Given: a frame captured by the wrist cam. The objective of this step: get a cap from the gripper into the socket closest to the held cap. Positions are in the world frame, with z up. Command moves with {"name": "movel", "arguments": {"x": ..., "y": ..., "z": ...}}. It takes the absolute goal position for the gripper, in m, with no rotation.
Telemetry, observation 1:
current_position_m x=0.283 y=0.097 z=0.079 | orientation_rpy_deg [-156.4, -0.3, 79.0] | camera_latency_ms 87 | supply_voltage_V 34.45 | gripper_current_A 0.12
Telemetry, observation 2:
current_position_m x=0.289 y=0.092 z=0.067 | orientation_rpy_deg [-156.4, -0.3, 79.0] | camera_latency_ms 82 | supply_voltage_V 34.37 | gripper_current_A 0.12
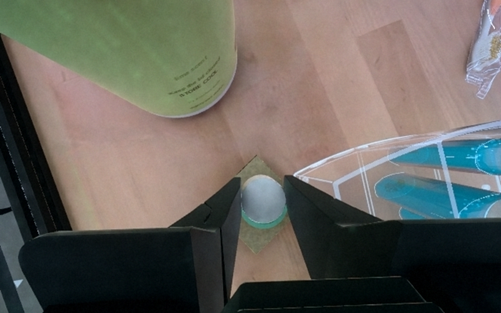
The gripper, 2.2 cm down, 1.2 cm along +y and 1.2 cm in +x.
{"name": "movel", "arguments": {"x": 0.301, "y": 0.104, "z": 0.045}}

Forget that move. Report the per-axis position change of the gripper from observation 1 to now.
x=0.006 y=-0.005 z=-0.012
